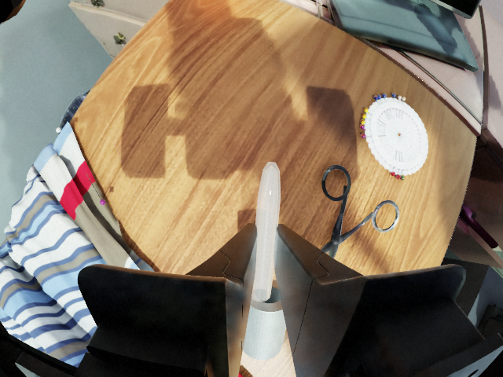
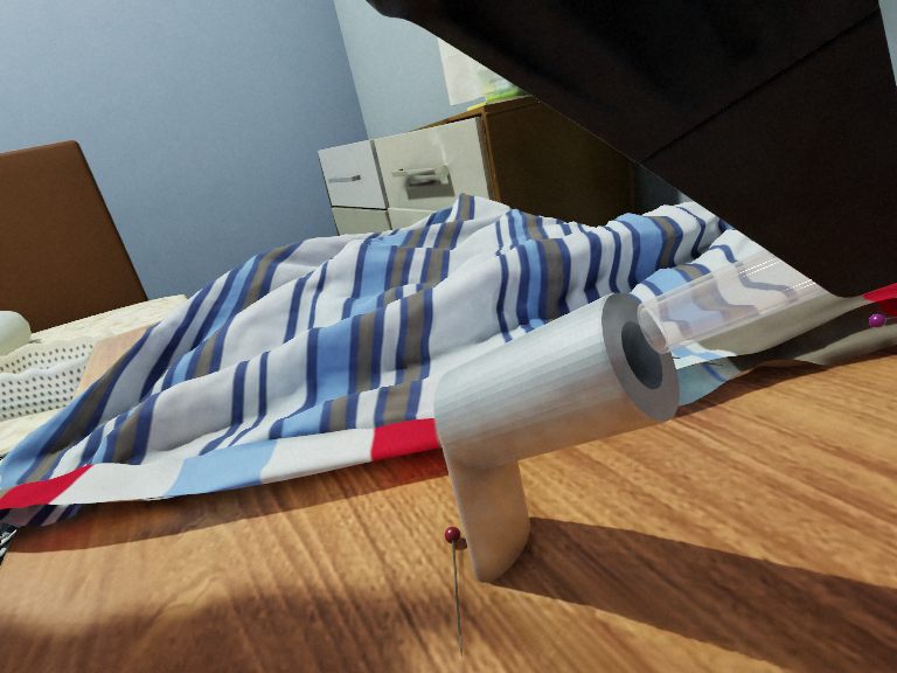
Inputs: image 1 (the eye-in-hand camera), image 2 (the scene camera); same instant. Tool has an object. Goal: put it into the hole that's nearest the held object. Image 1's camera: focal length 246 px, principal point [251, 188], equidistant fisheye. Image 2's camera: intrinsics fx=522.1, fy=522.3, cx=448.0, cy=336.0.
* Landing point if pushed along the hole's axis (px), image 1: [259, 297]
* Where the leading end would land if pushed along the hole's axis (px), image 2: [642, 332]
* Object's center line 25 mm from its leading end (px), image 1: [263, 255]
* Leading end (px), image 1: [260, 294]
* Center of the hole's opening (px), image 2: [642, 354]
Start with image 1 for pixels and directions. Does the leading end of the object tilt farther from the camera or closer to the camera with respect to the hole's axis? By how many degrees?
0 degrees
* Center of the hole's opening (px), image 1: [268, 294]
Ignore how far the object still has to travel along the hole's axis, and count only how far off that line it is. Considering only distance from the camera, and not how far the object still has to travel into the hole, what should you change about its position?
Move it farther from the camera
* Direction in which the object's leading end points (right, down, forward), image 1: [-0.05, 0.94, 0.34]
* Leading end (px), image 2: [653, 328]
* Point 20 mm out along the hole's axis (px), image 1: [272, 264]
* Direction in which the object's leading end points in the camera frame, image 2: [-0.65, 0.36, 0.67]
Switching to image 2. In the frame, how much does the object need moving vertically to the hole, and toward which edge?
4.0 mm, toward the bottom edge
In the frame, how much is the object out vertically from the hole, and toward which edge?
4.0 mm, toward the top edge
